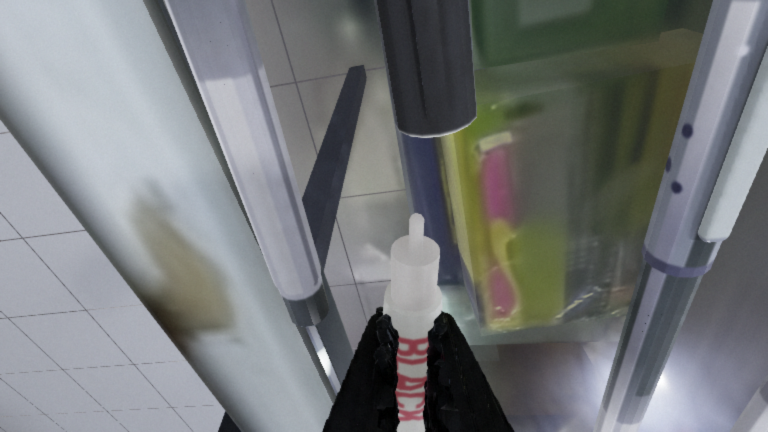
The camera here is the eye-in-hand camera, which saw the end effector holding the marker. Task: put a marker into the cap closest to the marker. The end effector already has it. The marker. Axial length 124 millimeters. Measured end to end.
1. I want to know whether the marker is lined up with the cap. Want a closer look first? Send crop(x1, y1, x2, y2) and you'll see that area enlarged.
crop(290, 50, 610, 370)
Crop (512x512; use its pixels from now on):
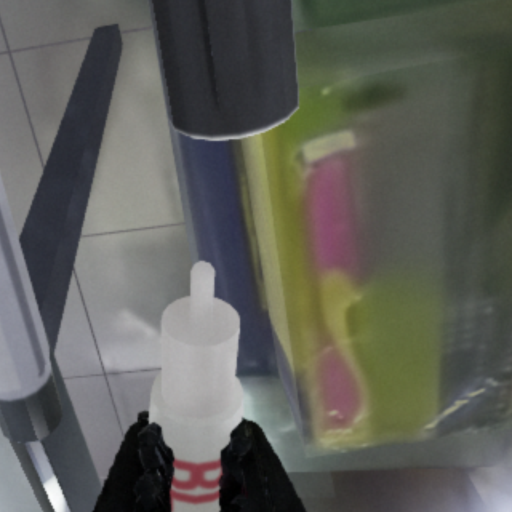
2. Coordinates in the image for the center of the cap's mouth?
(234, 112)
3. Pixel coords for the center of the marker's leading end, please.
(203, 263)
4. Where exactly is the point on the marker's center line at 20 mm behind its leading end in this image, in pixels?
(196, 416)
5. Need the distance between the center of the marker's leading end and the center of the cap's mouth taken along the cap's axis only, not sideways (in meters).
0.013 m
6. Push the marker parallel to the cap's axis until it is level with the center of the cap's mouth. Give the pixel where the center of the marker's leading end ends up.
(180, 134)
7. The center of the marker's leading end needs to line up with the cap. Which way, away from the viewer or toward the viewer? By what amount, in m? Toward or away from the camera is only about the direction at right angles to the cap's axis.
away, 0.002 m
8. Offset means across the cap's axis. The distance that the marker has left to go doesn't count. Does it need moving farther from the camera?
Yes.
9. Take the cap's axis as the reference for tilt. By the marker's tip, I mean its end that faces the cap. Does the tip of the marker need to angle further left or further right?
Further left
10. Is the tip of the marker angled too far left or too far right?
Too far right
